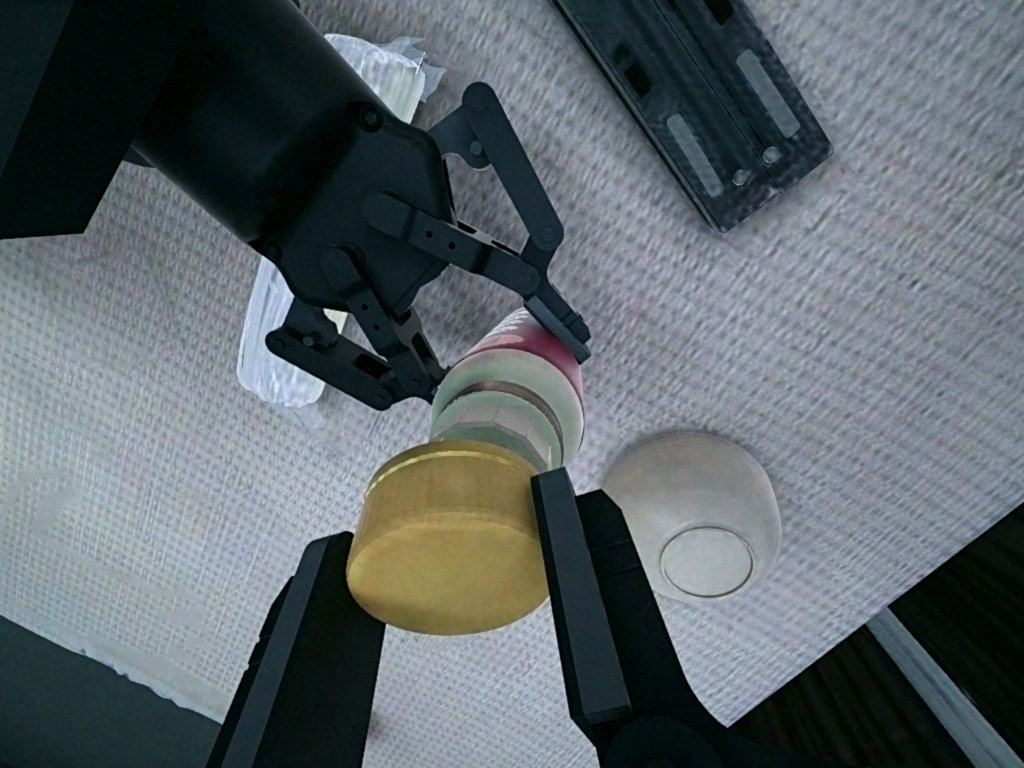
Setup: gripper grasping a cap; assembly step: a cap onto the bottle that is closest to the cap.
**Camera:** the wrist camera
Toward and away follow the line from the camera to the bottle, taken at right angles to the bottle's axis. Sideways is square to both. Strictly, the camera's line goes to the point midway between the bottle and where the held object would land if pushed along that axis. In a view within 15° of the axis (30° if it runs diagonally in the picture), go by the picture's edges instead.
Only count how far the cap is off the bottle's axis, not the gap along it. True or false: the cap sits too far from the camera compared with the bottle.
False

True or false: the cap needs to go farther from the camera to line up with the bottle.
True

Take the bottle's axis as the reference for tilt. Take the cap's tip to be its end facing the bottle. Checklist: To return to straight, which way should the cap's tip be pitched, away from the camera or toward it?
The tip should be pitched 10° away from the camera.

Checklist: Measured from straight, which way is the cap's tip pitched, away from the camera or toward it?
The tip is pitched 10° toward the camera.

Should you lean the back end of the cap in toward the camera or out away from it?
toward

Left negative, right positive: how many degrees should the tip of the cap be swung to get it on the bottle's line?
16°

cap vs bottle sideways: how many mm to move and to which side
3.3 mm, right
